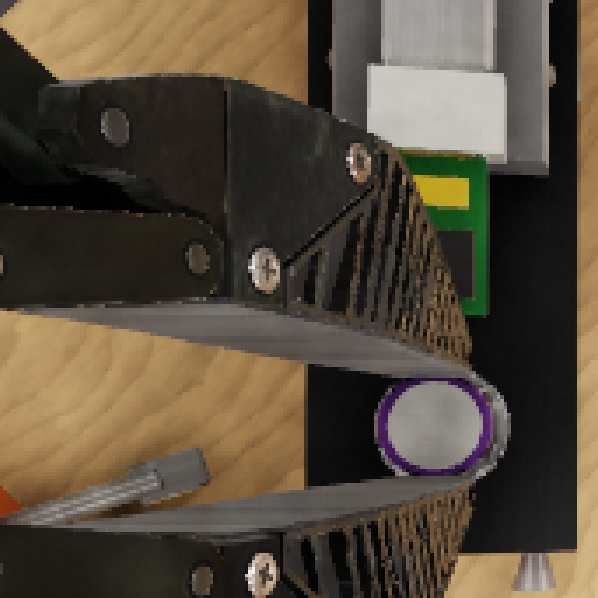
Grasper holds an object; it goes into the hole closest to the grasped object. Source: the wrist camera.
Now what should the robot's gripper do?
It's lined up and straight, so push it straight in.
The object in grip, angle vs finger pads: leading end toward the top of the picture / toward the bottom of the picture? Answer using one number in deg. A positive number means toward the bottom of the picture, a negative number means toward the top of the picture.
0
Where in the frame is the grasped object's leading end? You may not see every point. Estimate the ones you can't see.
[438, 426]
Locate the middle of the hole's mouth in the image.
[442, 427]
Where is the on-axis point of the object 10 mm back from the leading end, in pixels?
[435, 425]
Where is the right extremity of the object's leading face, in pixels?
[493, 425]
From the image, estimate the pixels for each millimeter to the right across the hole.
5.8
